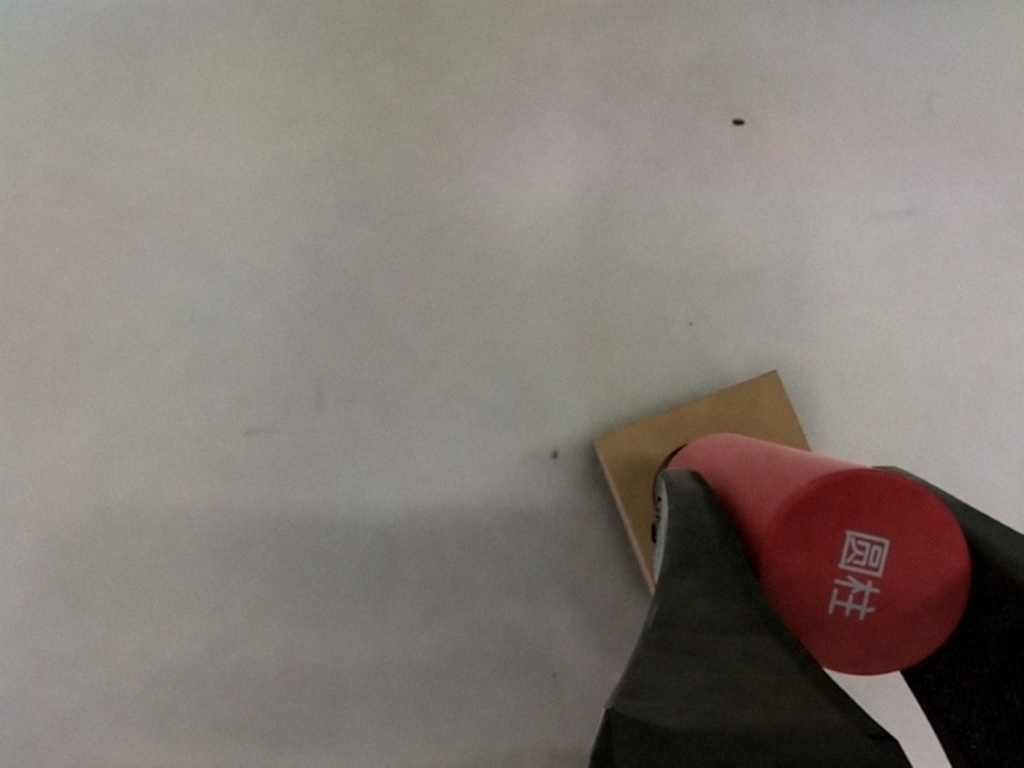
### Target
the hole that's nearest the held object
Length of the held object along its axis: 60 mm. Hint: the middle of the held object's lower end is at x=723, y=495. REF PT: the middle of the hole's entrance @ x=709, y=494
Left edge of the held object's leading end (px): x=659, y=495
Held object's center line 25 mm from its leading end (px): x=762, y=519
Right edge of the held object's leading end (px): x=788, y=495
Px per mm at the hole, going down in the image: 3.8
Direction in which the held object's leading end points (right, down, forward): [0.03, -0.02, 1.00]

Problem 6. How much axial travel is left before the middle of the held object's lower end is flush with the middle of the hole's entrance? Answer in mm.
Hard to tell from nearly end-on: probably 17 to 37 mm. A look from the side would settle it.
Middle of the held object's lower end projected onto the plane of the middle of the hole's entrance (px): x=700, y=488
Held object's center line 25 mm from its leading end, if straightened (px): x=754, y=504

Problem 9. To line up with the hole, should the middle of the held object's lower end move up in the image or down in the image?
Down

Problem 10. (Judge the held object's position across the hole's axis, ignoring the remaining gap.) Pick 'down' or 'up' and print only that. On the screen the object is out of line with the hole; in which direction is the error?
up

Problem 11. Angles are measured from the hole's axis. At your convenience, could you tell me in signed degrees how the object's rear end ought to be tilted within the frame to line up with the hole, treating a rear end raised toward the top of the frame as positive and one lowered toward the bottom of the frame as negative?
+7°

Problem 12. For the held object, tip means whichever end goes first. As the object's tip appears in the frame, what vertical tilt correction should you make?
Tip tilted down

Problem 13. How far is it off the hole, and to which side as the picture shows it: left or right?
2.4 mm to the left

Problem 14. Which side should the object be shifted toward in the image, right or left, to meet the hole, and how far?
Right, 2.4 mm
